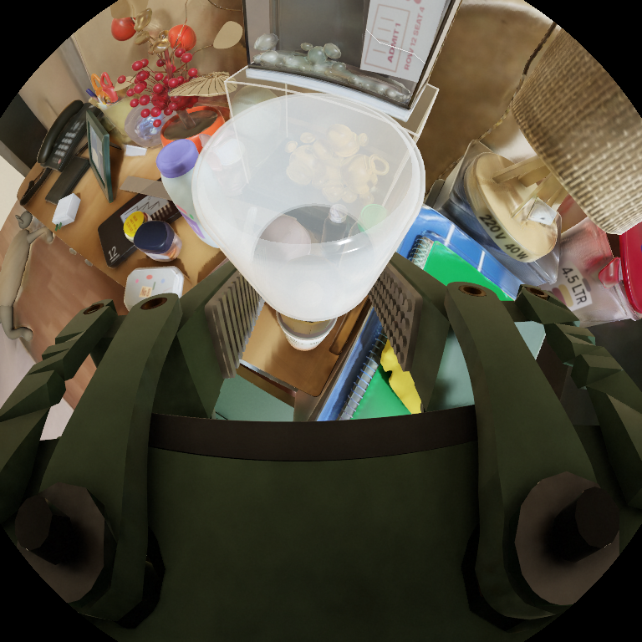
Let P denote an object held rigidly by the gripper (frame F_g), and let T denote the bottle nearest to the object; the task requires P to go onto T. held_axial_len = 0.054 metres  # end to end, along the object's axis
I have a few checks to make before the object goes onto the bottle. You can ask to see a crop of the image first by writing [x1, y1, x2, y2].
[210, 100, 490, 380]
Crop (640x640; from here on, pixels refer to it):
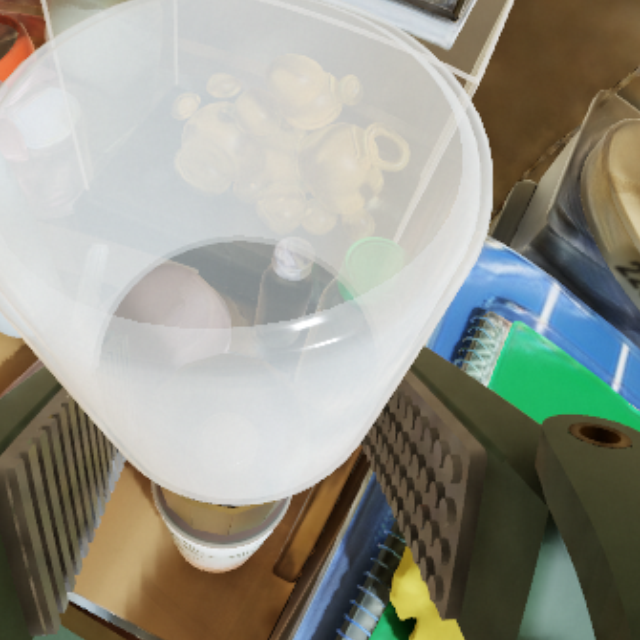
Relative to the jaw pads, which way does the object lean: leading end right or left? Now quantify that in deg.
0°
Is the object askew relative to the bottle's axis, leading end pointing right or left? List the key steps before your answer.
Leading end at [237, 359]
50 mm back along its center line: [222, 144]
If it were straight, that would be at [268, 133]
The difference has a component of 43.2 px left
At about 11.78 px/mm, that's 43.2 / 11.78 = 3.7 mm
Its upper end leans asin(3.7 / 50) = 4° that way, so its leading end points right
Final answer: right
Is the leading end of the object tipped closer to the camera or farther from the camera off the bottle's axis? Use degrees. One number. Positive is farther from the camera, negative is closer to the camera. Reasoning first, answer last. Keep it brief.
If it were straight, the object would be seen about 24° from end-on
It's seen about 22° from end-on
Its upper end leans 24 - 22 = 2° closer to the camera, so its leading end points farther from the camera
Final answer: 2
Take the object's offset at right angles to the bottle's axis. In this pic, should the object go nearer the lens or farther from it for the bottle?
Farther
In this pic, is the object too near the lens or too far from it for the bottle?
Too near
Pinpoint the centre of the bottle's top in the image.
[228, 430]
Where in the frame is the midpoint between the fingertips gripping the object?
[240, 379]
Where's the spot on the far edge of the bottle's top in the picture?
[238, 353]
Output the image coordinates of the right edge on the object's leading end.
[383, 376]
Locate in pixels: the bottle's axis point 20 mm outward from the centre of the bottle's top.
[232, 402]
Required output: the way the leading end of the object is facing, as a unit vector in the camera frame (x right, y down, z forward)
[0.00, 0.14, 0.99]
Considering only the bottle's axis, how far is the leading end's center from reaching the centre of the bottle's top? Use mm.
50.4 mm
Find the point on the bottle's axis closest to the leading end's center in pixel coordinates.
[240, 340]
